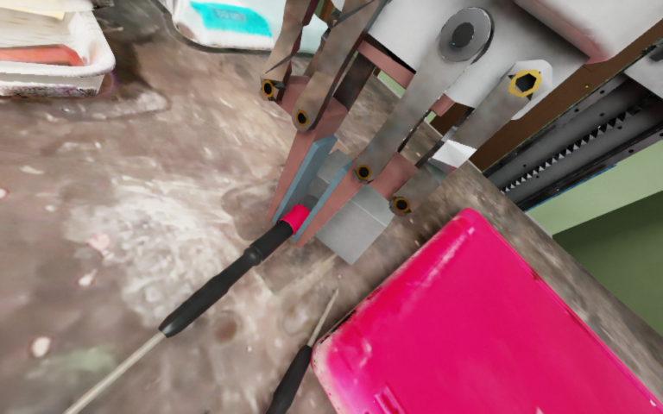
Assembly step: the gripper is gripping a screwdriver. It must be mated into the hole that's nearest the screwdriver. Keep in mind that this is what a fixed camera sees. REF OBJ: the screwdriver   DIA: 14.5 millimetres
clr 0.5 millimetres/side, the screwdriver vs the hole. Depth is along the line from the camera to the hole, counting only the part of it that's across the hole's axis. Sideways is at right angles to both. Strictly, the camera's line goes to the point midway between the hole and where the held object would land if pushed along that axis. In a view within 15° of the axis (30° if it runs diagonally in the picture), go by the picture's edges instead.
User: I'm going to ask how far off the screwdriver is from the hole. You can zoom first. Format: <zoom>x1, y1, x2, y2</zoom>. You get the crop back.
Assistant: <zoom>240, 160, 370, 290</zoom>
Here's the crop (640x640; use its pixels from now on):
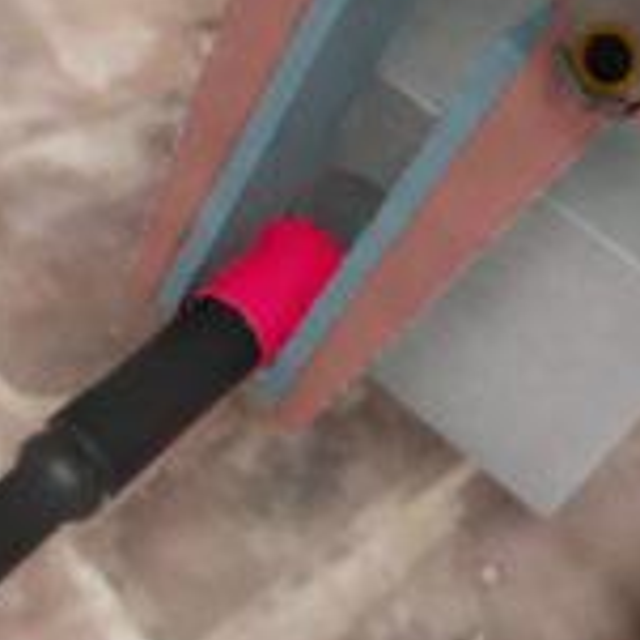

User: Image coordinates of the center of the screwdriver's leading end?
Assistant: (307, 263)

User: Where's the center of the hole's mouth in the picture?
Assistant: (359, 222)

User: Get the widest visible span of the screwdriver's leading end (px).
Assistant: 113

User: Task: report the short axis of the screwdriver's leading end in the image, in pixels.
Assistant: 68

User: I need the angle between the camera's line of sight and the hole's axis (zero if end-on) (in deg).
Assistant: 50

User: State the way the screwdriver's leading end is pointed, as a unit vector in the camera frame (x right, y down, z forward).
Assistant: [0.52, -0.50, 0.69]

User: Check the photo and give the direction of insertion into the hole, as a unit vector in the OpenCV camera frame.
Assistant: [0.53, -0.50, 0.68]

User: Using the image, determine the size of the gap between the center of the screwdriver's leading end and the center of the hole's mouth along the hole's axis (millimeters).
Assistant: 9.4

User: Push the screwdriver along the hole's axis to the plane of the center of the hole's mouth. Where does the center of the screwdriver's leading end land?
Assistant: (350, 227)

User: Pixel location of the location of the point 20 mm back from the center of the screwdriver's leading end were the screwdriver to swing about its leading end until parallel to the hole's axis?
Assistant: (200, 354)

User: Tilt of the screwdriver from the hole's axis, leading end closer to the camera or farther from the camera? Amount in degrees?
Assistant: 1° farther

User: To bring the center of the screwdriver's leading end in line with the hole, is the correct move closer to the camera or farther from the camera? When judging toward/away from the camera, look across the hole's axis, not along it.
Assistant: Closer

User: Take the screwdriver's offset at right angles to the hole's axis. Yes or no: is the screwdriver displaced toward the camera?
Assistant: No
